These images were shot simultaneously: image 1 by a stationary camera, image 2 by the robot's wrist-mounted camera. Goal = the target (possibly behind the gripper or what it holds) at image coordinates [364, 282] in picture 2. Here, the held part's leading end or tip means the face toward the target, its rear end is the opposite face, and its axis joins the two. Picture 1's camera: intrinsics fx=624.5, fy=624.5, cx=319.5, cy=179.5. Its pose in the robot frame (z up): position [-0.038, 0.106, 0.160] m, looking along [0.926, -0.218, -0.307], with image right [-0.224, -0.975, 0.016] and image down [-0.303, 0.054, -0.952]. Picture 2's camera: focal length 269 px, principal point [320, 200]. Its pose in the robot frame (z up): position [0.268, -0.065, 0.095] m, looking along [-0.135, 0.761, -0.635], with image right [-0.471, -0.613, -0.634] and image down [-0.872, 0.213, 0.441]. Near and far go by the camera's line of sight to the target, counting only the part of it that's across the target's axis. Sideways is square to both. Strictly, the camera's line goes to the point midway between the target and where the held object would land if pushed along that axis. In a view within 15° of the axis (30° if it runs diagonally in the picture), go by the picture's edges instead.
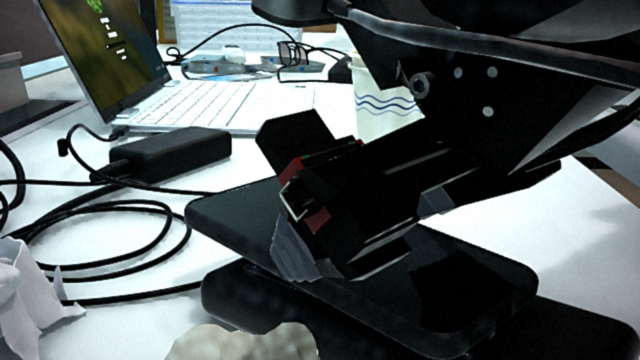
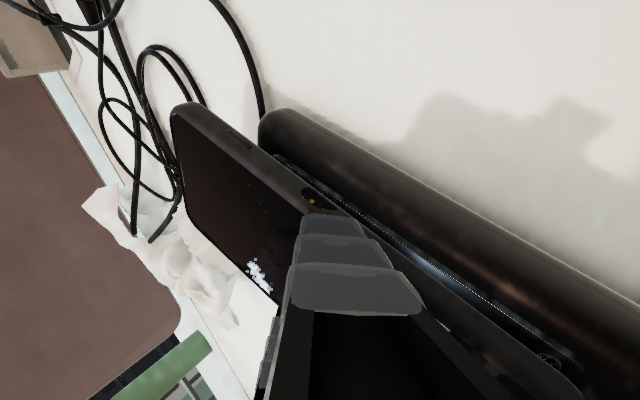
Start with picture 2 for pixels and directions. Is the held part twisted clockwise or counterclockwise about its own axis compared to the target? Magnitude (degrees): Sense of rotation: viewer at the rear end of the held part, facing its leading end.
clockwise, 6°
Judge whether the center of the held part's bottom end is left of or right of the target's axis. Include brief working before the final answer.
Leading end at [318, 265], target at [364, 282]
Gap along the axis ≈ 7.1 mm
Pushed straight on, it lands at [328, 256]
Its miss has a component of 44.5 px left
Scale that way ≈ 2.36 px/mm
Offset = 44.5 / 2.36 = 18.9 mm
Answer: left
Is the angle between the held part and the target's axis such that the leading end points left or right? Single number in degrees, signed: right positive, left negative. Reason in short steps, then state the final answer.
Leading end at [318, 265]
10 mm back along its center line: [304, 281]
If it were straight, that would be at [303, 280]
The difference has a component of 1.4 px right
At about 2.45 px/mm, that's 1.4 / 2.45 = 0.6 mm
Its rear end leans asin(0.6 / 10) = 3° that way, so its leading end points left
Answer: -3
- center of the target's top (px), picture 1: [379, 279]
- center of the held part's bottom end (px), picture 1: [344, 255]
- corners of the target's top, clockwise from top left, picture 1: [238, 267], [319, 228], [531, 292], [470, 357]
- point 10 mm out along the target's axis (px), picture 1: [380, 260]
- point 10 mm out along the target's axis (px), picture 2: [351, 298]
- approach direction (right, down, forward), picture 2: [0.63, -0.44, 0.63]
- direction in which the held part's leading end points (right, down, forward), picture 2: [0.59, -0.48, 0.64]
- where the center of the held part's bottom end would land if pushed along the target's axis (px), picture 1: [344, 268]
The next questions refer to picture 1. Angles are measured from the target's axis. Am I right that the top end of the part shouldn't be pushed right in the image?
Yes
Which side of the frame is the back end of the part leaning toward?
Right
